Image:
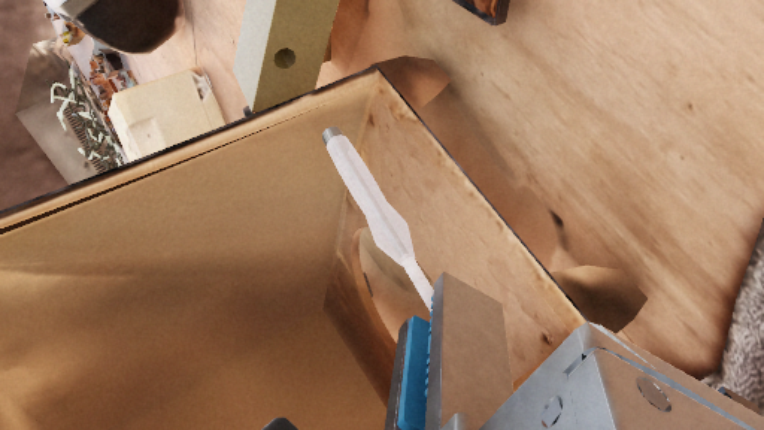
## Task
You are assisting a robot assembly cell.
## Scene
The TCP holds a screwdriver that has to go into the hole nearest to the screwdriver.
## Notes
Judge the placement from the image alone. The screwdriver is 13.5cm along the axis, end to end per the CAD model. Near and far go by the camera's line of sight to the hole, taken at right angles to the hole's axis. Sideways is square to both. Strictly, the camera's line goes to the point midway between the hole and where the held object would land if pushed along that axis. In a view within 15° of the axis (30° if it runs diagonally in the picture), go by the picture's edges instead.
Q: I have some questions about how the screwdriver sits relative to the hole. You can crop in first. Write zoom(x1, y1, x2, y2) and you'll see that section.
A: zoom(200, 20, 410, 230)
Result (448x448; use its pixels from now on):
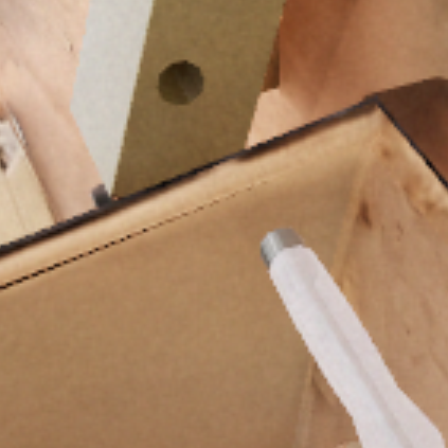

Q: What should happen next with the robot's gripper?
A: Swing the screwdriver's rear end 4° toward the viewer, pivoting on its leading end. Shift the screwdriver 0.6 mm to the left and 1.0 mm toward the viewer. Then guide it straight in.
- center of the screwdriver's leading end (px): (279, 244)
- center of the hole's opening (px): (180, 83)
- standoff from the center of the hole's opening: 70.6 mm
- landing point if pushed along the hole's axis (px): (185, 85)
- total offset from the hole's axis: 1.2 mm
